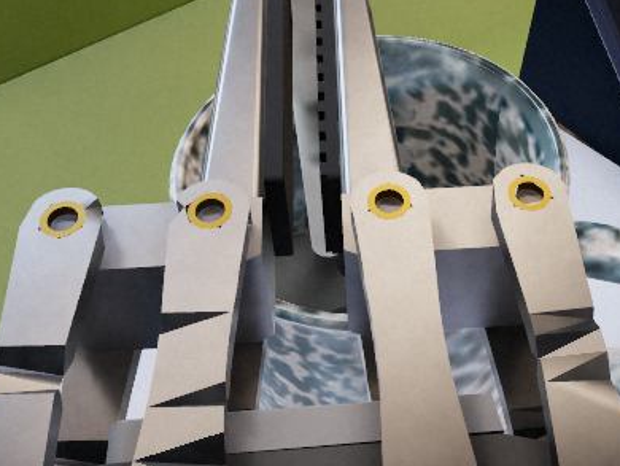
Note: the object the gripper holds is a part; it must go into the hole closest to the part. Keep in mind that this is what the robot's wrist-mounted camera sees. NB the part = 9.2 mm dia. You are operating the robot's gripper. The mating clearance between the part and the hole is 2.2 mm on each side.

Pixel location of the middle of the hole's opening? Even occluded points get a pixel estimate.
(361, 260)
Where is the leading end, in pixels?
(329, 247)
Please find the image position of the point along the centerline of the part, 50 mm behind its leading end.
(314, 122)
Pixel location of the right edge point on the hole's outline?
(386, 258)
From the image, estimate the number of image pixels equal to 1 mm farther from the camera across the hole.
2.9
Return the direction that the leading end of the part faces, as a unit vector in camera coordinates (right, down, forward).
[0.00, 0.69, 0.73]
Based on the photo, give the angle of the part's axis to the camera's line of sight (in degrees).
36°
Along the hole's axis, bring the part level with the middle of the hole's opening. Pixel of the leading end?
(329, 251)
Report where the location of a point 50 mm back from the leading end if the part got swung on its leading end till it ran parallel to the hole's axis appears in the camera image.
(313, 112)
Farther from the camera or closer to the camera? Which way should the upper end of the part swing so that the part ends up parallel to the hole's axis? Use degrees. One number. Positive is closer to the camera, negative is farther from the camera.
-4
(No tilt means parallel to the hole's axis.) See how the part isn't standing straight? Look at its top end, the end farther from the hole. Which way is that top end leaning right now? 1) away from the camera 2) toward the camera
2
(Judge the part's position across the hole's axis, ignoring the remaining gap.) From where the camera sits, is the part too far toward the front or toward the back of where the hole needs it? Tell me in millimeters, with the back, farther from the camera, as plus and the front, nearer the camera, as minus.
+4 mm
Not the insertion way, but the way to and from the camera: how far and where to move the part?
4 mm closer to the camera
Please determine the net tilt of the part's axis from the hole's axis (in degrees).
4°
